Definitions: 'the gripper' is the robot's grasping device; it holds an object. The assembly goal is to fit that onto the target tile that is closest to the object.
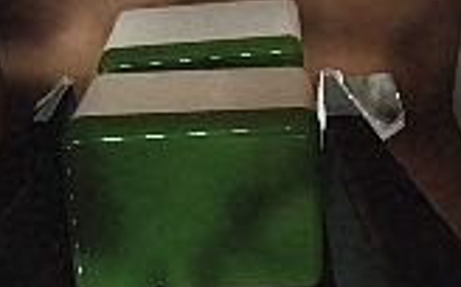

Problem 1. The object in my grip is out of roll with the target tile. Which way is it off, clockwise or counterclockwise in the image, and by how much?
Clockwise, by 3.4°.
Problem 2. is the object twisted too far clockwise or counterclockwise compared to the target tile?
clockwise
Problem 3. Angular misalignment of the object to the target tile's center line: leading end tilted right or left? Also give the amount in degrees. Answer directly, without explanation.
left, 0.1 deg
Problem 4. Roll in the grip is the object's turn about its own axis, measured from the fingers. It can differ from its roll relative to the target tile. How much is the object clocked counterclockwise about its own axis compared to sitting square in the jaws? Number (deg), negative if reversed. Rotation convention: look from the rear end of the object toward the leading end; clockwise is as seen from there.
0.0
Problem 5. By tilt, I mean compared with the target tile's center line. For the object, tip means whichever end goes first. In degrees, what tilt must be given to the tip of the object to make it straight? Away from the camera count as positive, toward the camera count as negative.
-11.9°
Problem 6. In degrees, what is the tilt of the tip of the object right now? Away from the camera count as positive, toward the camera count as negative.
+11.9°
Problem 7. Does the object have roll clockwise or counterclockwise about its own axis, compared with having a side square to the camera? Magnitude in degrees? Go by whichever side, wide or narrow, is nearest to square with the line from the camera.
counterclockwise, 9.2 deg
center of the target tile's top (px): (206, 118)
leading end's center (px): (204, 138)
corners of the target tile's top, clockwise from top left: (93, 65), (302, 50), (310, 166), (122, 177)
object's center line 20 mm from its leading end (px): (195, 209)
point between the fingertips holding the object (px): (200, 109)
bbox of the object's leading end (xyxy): [92, 62, 309, 210]
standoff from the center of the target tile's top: 6 mm
